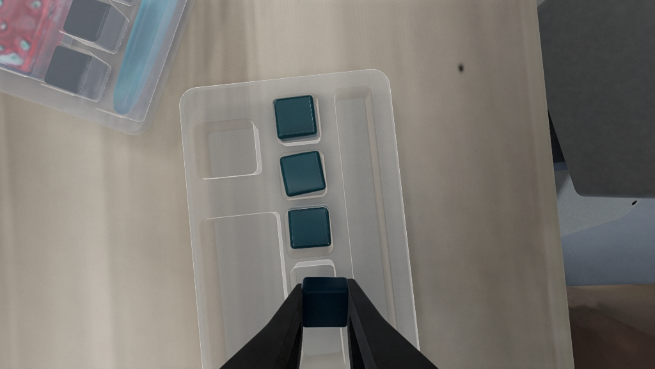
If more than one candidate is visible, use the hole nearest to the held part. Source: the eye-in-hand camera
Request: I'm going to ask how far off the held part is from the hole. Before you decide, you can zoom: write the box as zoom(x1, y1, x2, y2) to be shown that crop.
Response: zoom(260, 220, 390, 350)
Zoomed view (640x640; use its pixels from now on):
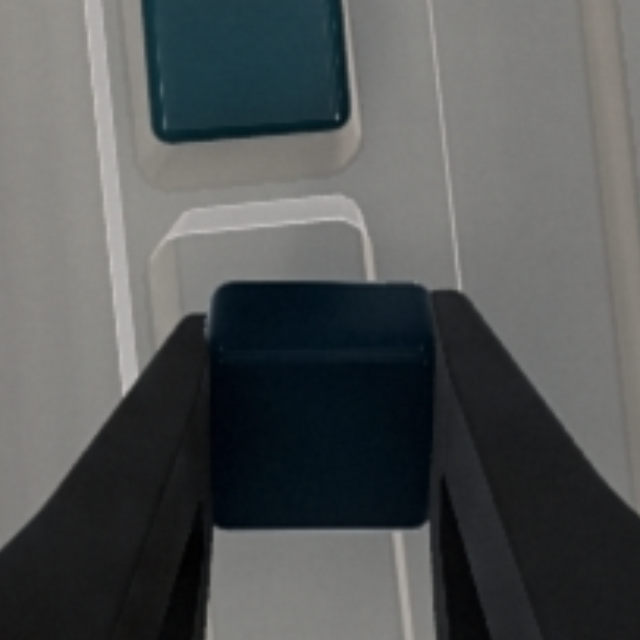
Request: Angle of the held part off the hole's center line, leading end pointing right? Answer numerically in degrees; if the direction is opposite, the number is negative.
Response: -3
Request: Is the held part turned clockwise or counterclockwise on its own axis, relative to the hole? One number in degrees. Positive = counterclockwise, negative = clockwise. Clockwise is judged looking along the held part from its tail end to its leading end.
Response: -7
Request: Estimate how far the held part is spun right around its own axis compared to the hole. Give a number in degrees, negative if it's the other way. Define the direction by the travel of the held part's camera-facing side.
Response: 7
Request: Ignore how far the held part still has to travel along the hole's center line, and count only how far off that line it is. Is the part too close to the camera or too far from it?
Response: Too close
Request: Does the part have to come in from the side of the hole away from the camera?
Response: No
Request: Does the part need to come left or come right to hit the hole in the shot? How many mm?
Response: Left, 5.1 mm
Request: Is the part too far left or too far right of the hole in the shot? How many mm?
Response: Right, 5.1 mm
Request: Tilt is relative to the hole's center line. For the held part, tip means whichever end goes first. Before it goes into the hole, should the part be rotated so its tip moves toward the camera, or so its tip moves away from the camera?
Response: It should be rotated so its tip moves away from the camera.
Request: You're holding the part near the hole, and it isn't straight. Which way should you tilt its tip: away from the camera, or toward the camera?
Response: away
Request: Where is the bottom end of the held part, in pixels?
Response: [320, 363]
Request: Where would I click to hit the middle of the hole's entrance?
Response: [268, 348]
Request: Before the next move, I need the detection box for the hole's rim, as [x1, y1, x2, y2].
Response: [143, 216, 394, 480]
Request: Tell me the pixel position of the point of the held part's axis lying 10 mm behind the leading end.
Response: [321, 448]
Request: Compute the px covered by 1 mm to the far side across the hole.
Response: 10.5
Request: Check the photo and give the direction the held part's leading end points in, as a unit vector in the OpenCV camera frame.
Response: [-0.02, -0.28, 0.96]
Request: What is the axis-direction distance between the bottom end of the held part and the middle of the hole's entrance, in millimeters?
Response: 4.0
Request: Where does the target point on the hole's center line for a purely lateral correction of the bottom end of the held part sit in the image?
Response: [265, 366]
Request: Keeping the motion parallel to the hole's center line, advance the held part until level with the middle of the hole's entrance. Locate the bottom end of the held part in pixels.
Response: [321, 345]
